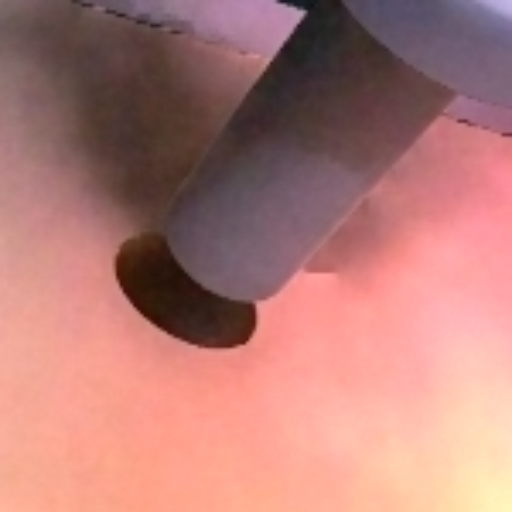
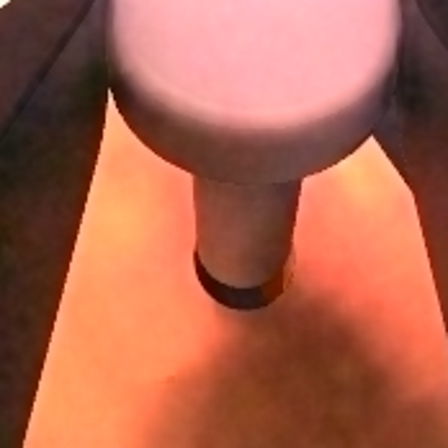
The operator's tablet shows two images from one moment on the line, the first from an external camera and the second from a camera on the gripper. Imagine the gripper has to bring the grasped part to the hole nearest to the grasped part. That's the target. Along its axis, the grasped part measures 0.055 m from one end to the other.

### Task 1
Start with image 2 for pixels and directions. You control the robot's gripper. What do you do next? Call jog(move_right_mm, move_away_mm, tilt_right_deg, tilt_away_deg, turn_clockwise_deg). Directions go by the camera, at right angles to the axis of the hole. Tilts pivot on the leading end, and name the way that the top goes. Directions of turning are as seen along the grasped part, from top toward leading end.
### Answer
jog(0.7, 0.4, 7, -7, 0)
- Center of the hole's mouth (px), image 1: (186, 290)
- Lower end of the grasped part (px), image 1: (225, 245)
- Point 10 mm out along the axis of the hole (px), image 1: (231, 221)
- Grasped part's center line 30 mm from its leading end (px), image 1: (374, 62)
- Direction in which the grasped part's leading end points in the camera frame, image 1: [-0.55, 0.51, 0.66]
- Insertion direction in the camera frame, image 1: [-0.53, 0.65, 0.55]
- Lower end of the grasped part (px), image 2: (244, 242)
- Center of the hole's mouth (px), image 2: (244, 256)
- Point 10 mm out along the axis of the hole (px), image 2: (251, 235)
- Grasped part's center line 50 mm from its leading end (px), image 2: (254, 30)
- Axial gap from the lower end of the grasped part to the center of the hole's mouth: 7 mm
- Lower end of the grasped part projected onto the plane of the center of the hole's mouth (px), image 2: (239, 257)
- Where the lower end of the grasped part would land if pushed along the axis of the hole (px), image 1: (194, 294)
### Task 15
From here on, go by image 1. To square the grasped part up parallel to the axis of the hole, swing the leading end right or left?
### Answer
Right
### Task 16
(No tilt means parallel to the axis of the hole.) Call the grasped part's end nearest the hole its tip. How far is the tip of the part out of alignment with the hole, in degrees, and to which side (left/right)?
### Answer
4 degrees, left
